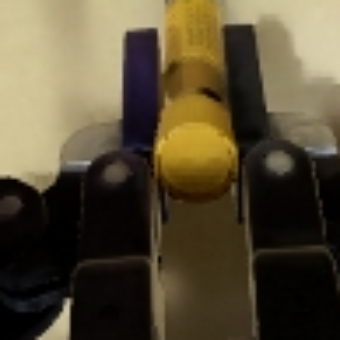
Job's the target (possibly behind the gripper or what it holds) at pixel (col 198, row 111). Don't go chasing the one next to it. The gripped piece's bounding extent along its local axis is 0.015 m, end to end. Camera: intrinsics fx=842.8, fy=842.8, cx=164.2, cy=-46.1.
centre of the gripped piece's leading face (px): (194, 132)
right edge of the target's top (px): (225, 110)
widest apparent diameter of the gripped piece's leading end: 79 px
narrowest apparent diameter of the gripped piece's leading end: 75 px
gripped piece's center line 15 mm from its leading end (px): (195, 164)
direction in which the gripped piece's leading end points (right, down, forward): [0.03, -0.17, 0.99]
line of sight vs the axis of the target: 29°
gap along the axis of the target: 13.6 mm
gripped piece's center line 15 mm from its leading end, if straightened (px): (196, 175)
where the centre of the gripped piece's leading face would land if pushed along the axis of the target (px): (193, 98)

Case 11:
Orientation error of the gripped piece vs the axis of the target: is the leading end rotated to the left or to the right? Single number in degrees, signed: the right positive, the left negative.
0

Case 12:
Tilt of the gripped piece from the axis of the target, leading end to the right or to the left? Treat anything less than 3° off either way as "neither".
neither

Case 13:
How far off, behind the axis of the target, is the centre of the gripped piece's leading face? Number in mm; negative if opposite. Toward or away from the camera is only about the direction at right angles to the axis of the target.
-3.1

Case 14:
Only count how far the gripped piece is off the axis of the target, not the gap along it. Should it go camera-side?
No.

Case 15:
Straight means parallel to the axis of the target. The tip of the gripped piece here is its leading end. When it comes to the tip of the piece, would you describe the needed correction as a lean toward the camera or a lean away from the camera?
Toward

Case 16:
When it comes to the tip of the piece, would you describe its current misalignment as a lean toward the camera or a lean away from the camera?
Away
